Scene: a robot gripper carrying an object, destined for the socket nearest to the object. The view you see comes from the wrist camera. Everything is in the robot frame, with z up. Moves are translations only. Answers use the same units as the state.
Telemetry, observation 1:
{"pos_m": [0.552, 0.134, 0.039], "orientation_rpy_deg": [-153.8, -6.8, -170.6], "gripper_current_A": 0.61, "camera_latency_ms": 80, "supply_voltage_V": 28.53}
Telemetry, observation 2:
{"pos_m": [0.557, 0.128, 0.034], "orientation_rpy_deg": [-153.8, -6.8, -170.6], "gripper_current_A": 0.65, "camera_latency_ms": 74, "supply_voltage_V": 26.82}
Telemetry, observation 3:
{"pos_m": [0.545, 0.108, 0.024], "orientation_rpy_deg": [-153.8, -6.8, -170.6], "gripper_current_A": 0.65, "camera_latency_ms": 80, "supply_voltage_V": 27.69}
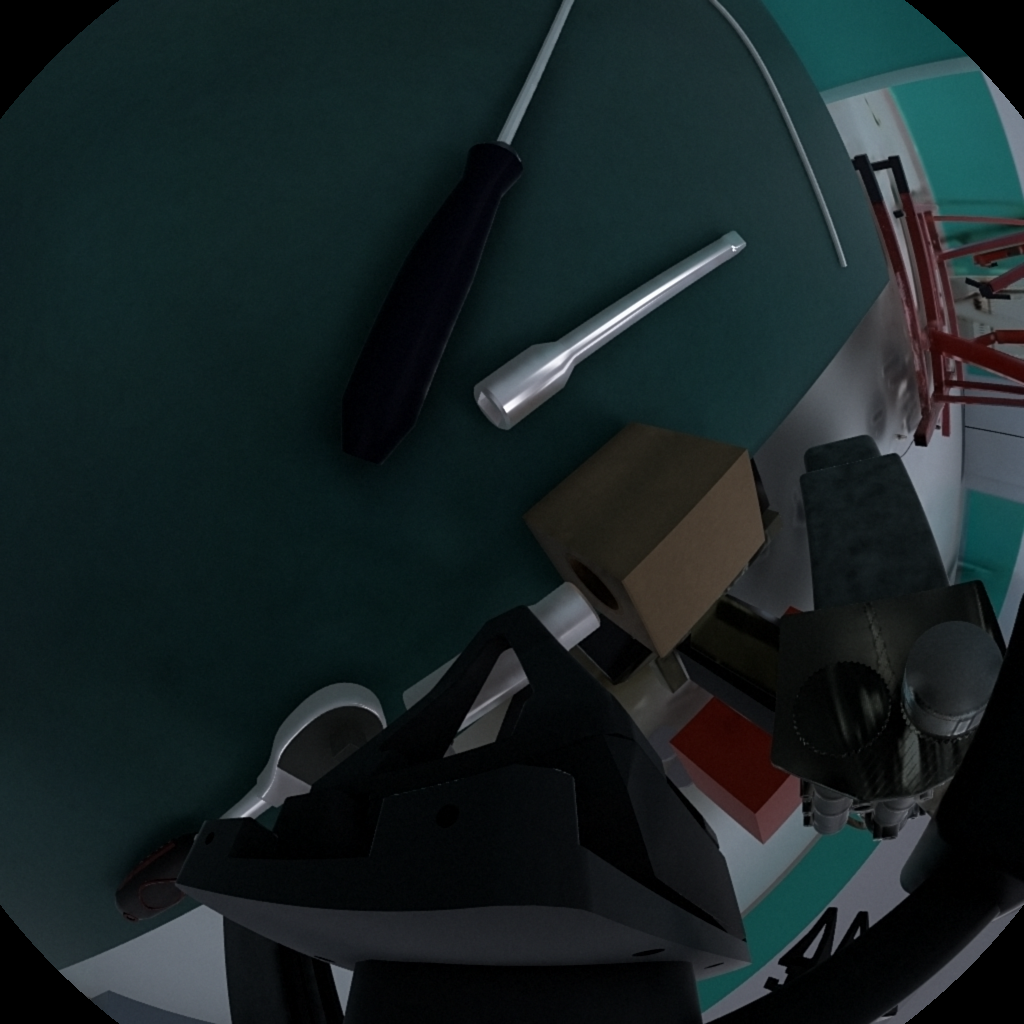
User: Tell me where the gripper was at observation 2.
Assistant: [0.557, 0.128, 0.034]
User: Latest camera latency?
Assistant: 80 ms
